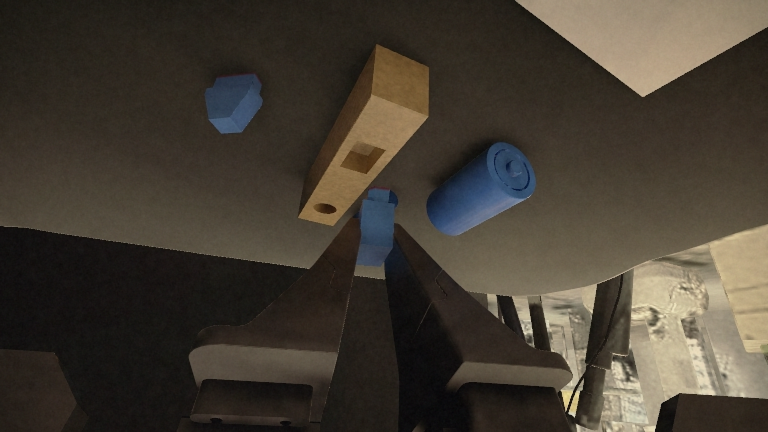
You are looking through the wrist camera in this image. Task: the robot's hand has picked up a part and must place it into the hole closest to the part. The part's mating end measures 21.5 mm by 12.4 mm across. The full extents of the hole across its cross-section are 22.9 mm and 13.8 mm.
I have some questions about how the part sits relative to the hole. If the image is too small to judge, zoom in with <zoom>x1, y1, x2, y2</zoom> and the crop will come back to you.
<zoom>290, 110, 470, 290</zoom>
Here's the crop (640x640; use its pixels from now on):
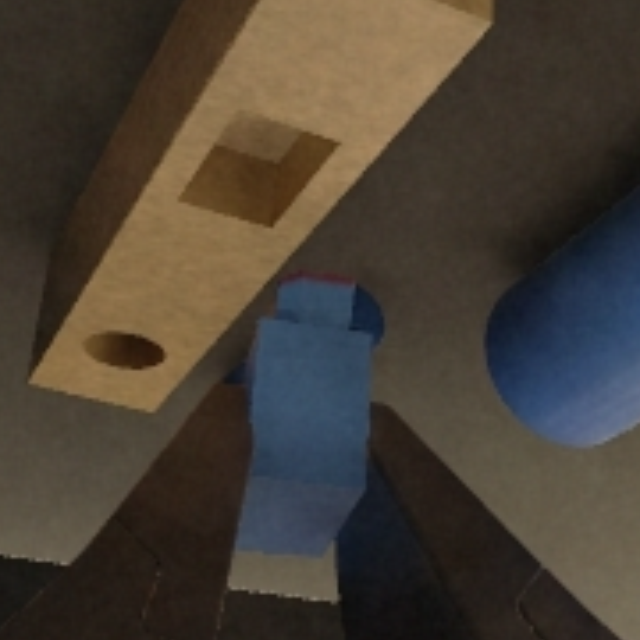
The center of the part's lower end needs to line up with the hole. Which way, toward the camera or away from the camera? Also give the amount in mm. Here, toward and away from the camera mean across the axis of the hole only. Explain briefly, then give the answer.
Leading end at (304, 310), hole at (255, 172)
Gap along the axis ≈ 22.0 mm
Pushed straight in, it lands at (316, 157)
Its miss has a component of 21.8 px toward the camera
Scale that way ≈ 4.57 px/mm
Offset = 21.8 / 4.57 = 4.8 mm
Answer: away, 4.8 mm
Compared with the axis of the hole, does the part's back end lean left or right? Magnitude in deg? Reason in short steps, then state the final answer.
Leading end at (304, 310)
20 mm back along its center line: (292, 463)
If it were straight, that would be at (291, 467)
The difference has a component of 0.6 px right
At about 9.01 px/mm, that's 0.6 / 9.01 = 0.1 mm
Its back end leans asin(0.1 / 20) = 0° that way
Answer: 0°
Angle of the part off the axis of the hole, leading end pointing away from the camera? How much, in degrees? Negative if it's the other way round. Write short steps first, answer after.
If it were straight, the part would be seen about 61° from end-on
It's seen about 58° from end-on
Its back end leans 61 - 58 = 3° toward the camera, so its leading end points away from the camera
Answer: 3
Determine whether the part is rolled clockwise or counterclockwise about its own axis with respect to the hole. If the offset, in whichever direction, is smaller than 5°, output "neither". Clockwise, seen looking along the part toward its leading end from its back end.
counterclockwise
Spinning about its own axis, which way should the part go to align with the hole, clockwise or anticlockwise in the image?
It should go clockwise.
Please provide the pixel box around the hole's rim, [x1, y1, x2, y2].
[176, 107, 342, 229]
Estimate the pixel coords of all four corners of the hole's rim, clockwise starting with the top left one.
(237, 107), (342, 142), (271, 229), (176, 200)
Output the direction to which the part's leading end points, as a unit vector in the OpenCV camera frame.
[0.05, -0.87, 0.48]
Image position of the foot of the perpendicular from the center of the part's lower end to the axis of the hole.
(240, 323)
